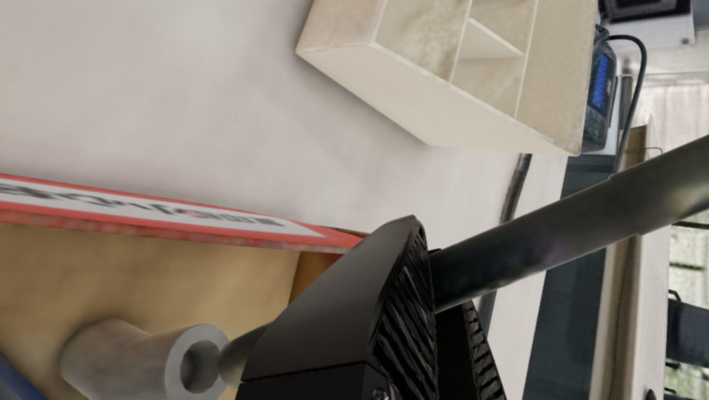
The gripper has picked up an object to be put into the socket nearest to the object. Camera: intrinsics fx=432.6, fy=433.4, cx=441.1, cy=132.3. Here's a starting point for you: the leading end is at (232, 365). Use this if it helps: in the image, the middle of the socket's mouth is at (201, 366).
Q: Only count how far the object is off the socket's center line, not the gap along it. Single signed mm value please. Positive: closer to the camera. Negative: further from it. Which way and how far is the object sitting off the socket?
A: 6.9

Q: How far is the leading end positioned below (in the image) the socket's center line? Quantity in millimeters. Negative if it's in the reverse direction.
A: 1.5

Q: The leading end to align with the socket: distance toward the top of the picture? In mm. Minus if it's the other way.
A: 1.5

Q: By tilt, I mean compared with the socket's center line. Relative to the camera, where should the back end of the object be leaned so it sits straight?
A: Toward the camera

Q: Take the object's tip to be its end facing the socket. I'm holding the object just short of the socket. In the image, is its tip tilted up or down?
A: Down

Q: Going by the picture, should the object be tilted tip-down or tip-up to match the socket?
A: tip-up
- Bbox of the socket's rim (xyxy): [179, 340, 221, 393]
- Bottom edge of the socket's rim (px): (200, 393)
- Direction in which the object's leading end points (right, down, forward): [-0.89, 0.42, 0.18]
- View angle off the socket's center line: 40°
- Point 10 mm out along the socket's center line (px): (224, 361)
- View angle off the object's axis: 47°
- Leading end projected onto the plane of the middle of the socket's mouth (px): (182, 374)
